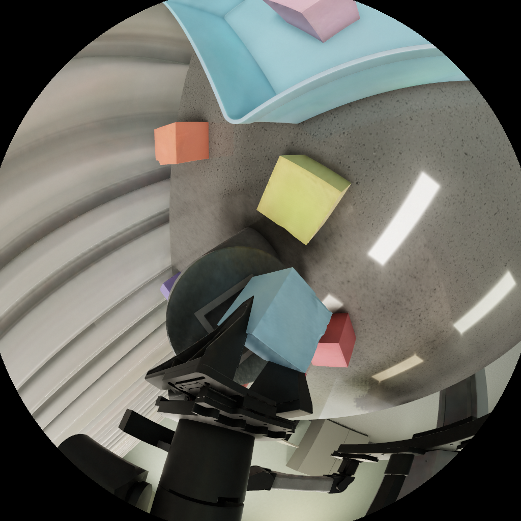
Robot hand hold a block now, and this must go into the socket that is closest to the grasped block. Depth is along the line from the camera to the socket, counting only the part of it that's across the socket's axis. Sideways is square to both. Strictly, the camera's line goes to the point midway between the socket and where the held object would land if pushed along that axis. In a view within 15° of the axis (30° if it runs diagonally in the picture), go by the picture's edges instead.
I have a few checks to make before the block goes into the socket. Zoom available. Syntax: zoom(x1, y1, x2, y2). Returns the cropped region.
zoom(160, 190, 330, 360)
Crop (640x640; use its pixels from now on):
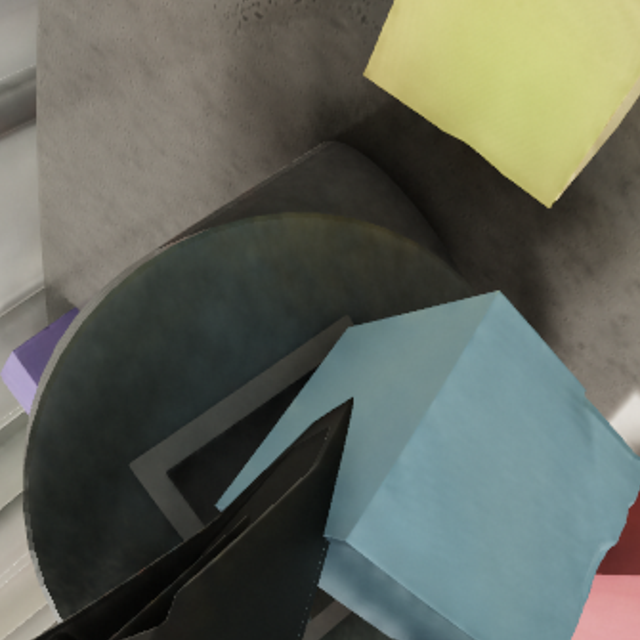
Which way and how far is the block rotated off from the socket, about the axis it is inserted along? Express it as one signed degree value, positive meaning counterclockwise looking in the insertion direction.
+14°
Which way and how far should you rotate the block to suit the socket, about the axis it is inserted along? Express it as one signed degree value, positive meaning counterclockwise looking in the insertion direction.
-14°
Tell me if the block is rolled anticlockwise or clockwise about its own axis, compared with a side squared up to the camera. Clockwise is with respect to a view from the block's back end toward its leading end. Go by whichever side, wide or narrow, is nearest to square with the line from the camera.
clockwise
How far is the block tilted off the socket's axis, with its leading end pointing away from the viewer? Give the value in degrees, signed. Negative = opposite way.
0
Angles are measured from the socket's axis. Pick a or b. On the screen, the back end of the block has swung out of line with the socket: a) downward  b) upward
b
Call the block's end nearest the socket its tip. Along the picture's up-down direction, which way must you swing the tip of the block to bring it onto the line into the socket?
Upward
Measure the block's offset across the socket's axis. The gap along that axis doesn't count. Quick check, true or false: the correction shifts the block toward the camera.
True
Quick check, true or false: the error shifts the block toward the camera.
False
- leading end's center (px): [367, 486]
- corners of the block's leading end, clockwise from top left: [345, 325], [487, 466], [387, 636], [213, 506]
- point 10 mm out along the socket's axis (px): [328, 506]
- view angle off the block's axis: 33°
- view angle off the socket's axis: 27°
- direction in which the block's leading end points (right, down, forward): [-0.56, 0.20, 0.80]
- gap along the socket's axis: 18 mm
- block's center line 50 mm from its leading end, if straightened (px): [474, 540]
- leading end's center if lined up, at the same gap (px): [341, 514]
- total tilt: 12°
